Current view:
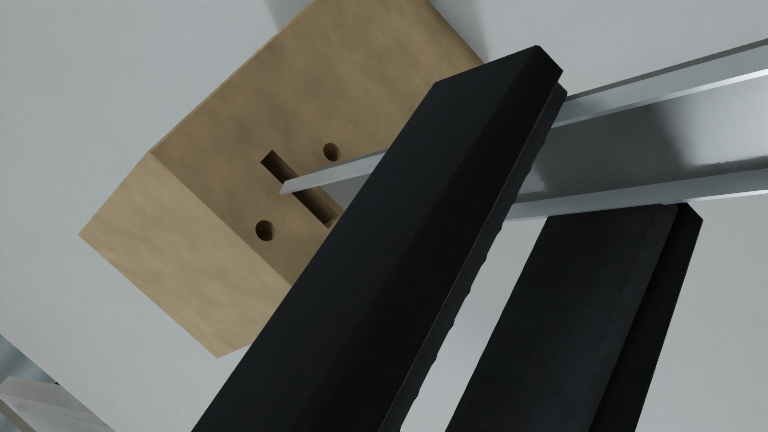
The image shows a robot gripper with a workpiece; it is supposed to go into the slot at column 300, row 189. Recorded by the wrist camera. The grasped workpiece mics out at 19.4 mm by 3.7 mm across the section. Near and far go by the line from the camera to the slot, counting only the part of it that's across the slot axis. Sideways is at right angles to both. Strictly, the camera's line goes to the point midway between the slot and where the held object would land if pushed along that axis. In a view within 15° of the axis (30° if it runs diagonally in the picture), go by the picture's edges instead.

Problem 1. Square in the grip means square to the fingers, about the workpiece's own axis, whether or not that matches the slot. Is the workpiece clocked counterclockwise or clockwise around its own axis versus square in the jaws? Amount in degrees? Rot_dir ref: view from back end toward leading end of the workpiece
Counterclockwise, 6 degrees

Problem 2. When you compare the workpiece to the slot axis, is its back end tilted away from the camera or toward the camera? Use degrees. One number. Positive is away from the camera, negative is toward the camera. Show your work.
Leading end at (321, 209)
50 mm back along its center line: (475, 179)
If it were straight, that would be at (478, 106)
The difference has a component of 36.2 px toward the camera
At about 4.39 px/mm, that's 36.2 / 4.39 = 8.2 mm
Its back end leans asin(8.2 / 50) = 9° that way, so its leading end points away from the camera
Answer: -9

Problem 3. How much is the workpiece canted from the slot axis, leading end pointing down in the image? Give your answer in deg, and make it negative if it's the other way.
-10

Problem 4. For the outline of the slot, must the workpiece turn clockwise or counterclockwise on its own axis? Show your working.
Across its leading end, its midline runs from (317, 216) to (324, 201)
Matched to the slot, that would run from (315, 215) to (326, 203)
So it's rolled about 17° counterclockwise
Answer: Clockwise
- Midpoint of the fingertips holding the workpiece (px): (557, 168)
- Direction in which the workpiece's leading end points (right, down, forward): [-0.54, 0.08, 0.84]
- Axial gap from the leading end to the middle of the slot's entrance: 5.3 mm
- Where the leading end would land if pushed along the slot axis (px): (308, 217)
